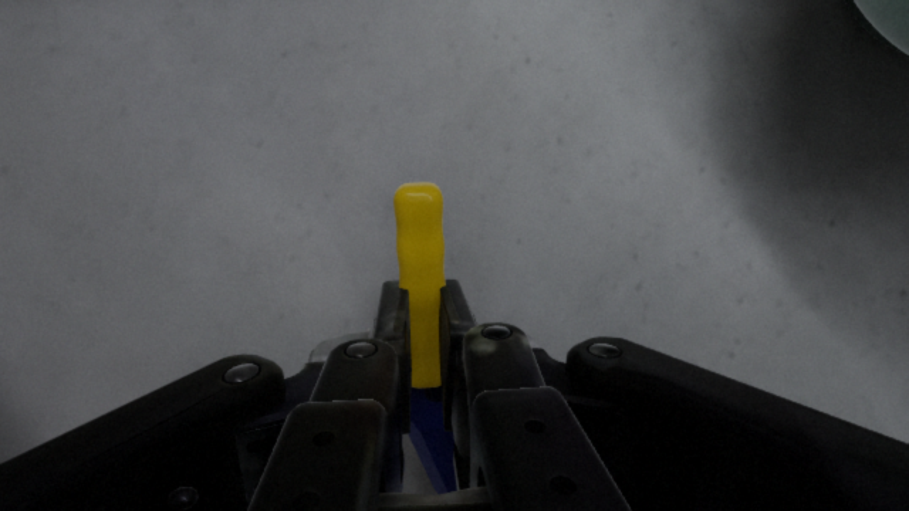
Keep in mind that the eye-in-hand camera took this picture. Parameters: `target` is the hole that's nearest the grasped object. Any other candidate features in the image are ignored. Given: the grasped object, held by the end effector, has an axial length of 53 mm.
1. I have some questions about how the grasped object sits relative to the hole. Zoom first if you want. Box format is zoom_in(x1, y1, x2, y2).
zoom_in(250, 160, 540, 450)
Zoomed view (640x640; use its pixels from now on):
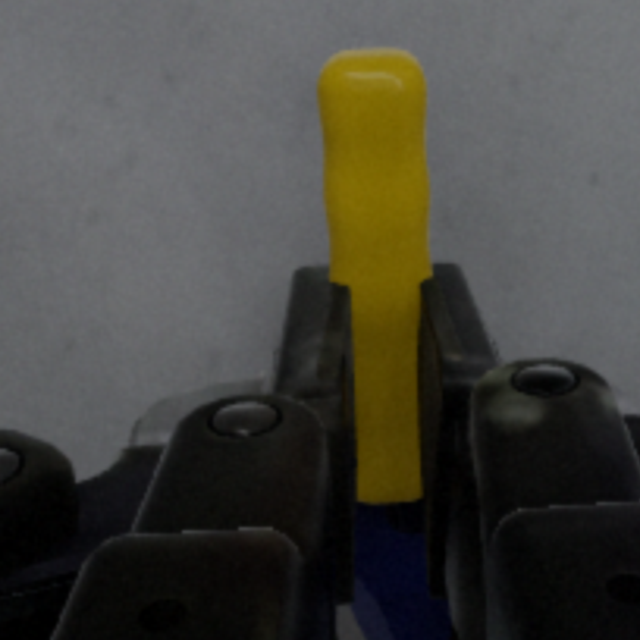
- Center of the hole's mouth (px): (444,480)
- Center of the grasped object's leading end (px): (391,486)
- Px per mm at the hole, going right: 8.2
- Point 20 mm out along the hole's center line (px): (397,354)
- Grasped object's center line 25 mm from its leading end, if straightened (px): (324,326)
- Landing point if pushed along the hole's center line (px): (394,495)
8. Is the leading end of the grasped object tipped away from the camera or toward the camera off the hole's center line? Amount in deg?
8.8° toward
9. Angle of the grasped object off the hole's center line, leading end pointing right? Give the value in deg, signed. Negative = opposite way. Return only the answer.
-16.7
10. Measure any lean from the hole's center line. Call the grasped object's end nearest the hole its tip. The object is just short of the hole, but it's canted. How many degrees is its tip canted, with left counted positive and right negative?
+16.7°
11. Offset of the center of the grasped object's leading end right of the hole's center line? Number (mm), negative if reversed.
-6.3
